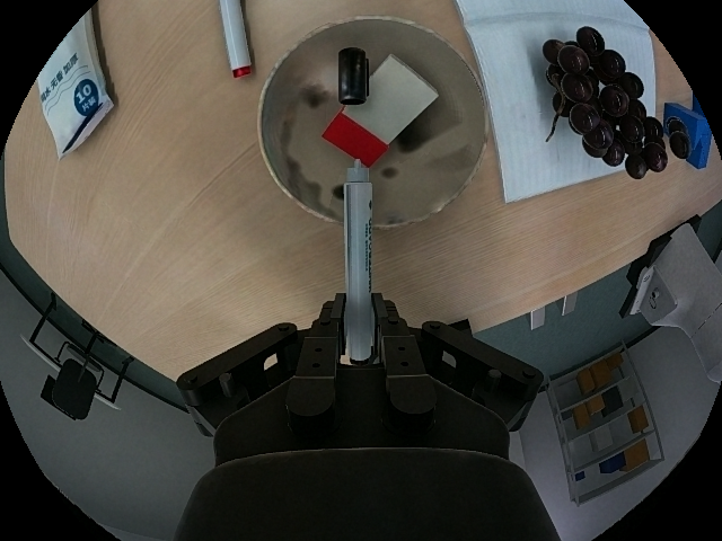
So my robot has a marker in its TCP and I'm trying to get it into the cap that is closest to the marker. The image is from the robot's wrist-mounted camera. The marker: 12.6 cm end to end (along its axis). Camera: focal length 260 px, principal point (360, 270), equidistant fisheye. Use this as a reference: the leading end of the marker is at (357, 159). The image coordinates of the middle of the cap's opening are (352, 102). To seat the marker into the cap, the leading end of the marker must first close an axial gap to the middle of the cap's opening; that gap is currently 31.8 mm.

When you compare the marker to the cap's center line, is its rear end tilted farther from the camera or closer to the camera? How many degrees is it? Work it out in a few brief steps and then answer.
Leading end at (357, 159)
50 mm back along its center line: (358, 249)
If it were straight, that would be at (359, 248)
The difference has a component of 1.9 px closer to the camera
At about 0.51 px/mm, that's 1.9 / 0.51 = 3.7 mm
Its rear end leans asin(3.7 / 50) = 4° that way, so its leading end points farther from the camera
Answer: Closer, 4 deg
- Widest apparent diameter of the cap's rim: 24 px
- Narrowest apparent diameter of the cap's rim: 6 px
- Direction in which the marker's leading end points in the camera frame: [-0.01, -0.95, -0.30]
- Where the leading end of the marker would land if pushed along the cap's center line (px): (356, 102)
